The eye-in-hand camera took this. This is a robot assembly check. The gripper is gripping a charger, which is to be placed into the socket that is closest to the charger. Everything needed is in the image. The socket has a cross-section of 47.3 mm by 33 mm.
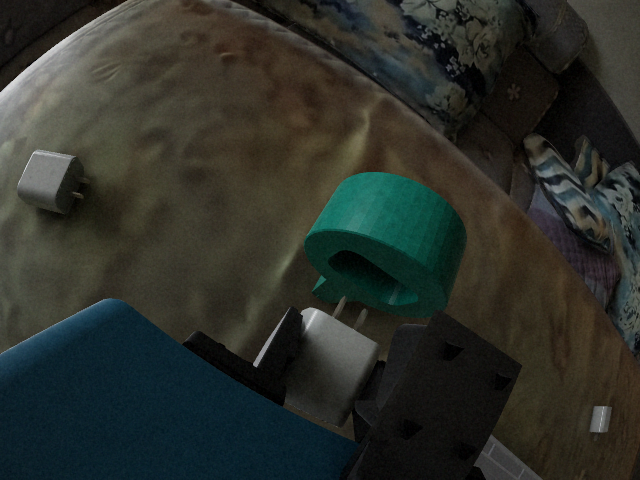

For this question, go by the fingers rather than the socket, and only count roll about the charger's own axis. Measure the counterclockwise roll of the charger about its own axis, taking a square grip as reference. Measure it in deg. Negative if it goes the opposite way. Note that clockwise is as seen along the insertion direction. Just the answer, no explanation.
-1
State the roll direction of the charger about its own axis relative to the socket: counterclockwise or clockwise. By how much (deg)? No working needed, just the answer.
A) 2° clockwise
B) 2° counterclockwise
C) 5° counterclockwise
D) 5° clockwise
B
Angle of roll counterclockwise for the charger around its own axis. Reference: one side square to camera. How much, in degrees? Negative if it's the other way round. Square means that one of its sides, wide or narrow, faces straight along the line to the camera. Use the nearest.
-17
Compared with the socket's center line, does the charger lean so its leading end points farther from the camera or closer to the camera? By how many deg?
0°
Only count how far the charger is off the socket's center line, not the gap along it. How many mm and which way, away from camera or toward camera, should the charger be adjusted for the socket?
5 mm toward the camera.
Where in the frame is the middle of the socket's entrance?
[371, 280]
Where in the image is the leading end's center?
[355, 302]
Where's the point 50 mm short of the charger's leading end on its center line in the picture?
[308, 391]
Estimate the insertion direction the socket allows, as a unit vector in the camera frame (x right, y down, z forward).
[0.47, -0.78, 0.42]
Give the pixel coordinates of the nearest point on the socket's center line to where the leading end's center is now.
[361, 302]
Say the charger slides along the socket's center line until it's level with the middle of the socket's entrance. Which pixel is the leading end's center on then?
[366, 282]
